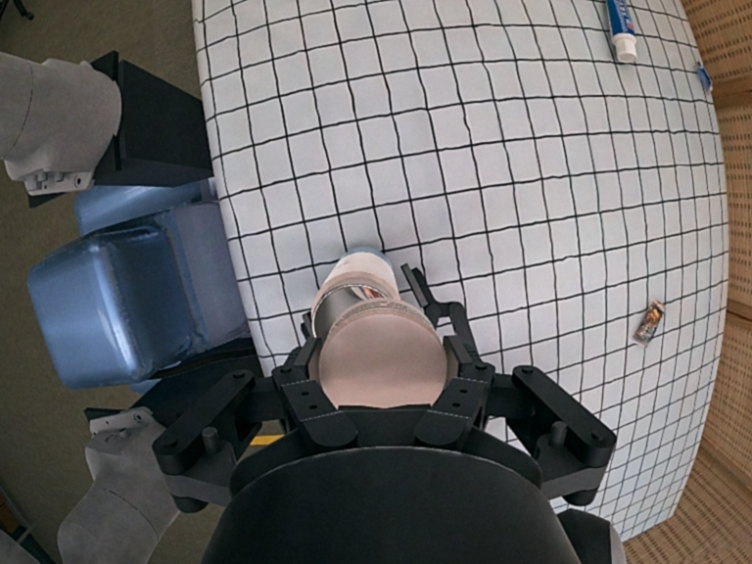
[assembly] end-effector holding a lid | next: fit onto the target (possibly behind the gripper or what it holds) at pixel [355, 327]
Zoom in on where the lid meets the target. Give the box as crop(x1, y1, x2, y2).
crop(270, 240, 500, 470)
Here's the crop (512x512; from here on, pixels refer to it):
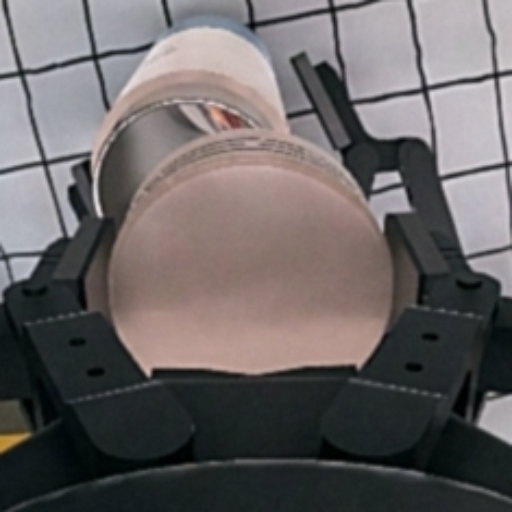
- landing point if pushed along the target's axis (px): (247,215)
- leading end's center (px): (249,252)
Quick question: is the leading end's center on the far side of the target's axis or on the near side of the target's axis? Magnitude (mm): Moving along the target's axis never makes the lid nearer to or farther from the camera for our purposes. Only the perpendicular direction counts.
5.3 mm to the far side
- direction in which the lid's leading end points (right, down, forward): [0.00, -0.17, 0.99]
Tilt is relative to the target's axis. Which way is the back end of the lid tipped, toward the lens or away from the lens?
Toward the lens
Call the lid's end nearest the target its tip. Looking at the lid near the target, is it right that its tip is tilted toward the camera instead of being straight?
No
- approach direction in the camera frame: [0.00, -0.21, 0.98]
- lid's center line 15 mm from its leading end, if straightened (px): (250,278)
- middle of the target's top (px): (189,194)
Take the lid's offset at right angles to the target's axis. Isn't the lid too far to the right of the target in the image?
Yes
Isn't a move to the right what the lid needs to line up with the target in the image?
No
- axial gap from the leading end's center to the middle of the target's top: 25.9 mm
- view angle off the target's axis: 19.8°
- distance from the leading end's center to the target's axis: 17.2 mm
